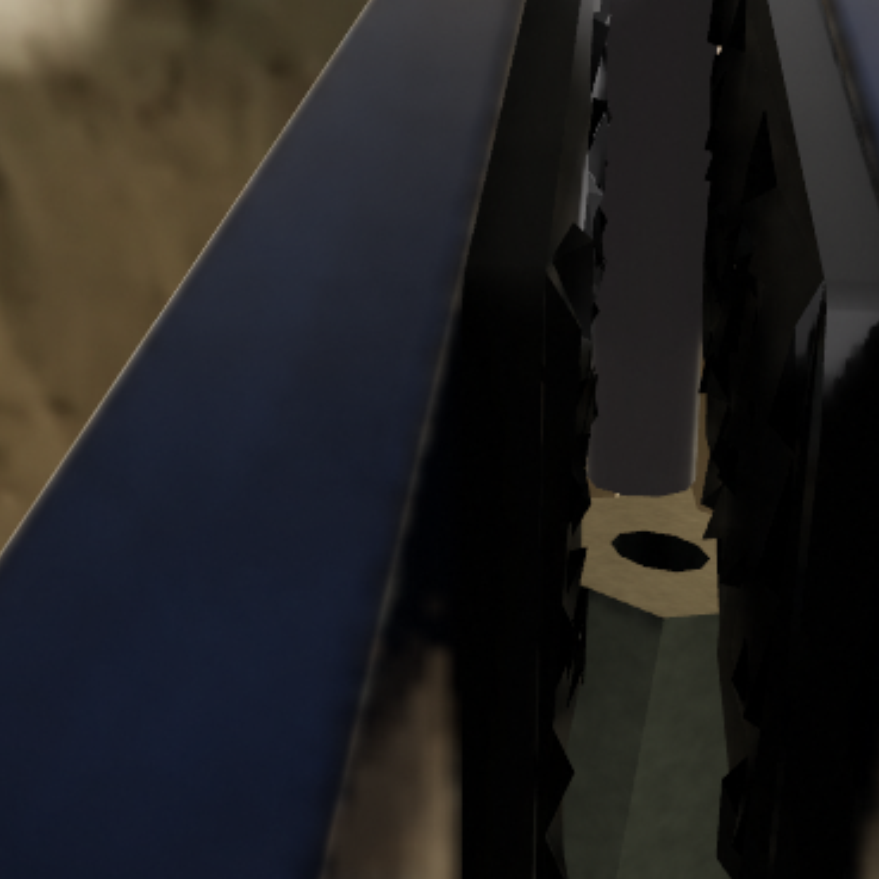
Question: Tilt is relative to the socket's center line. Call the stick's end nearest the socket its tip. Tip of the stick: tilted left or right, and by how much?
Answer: Right by 7.2°
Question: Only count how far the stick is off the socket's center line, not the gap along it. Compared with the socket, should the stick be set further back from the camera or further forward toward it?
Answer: Further back
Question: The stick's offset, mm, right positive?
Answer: -1.9 mm
